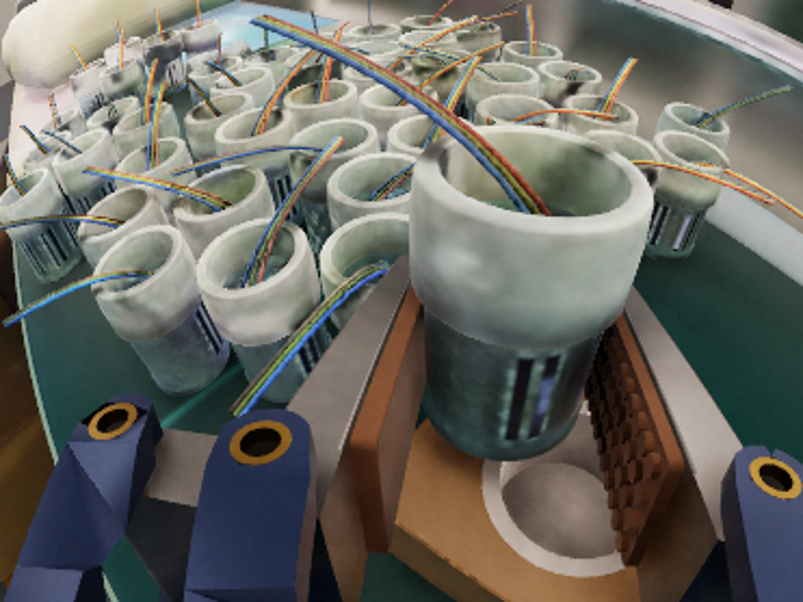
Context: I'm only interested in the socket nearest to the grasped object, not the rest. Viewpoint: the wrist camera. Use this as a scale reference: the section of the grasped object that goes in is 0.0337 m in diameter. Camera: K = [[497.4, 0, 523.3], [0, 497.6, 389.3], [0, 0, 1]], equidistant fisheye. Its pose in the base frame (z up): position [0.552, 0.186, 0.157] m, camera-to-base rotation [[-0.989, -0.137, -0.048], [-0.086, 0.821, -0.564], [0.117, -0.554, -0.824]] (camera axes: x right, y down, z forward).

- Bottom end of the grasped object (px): [501, 394]
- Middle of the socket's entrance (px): [579, 481]
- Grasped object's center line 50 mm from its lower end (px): [534, 180]
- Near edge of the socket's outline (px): [559, 555]
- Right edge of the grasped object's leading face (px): [578, 417]
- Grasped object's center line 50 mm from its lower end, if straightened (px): [532, 196]
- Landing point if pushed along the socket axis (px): [498, 418]
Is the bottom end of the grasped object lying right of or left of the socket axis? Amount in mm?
Left, 21.8 mm
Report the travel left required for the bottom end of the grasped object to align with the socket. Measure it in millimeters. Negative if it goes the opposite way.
-21.8
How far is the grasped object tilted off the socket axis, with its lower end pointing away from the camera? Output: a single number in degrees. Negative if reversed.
-5
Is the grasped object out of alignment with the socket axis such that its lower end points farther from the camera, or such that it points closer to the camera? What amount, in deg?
Closer, 5°
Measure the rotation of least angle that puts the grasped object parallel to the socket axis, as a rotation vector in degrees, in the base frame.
[-5, 0, 0]
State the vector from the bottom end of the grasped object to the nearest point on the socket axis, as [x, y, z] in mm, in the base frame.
[-19.6, 13.4, 0.0]
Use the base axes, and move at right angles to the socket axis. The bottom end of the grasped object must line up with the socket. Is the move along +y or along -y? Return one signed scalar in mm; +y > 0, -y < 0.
13.4
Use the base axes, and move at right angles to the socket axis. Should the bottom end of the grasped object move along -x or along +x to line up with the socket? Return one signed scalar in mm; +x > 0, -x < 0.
-19.6
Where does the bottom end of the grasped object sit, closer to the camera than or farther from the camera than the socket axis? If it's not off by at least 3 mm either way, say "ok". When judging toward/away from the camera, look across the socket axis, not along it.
Farther
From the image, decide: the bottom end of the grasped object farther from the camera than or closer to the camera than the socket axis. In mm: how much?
Farther, 9.3 mm
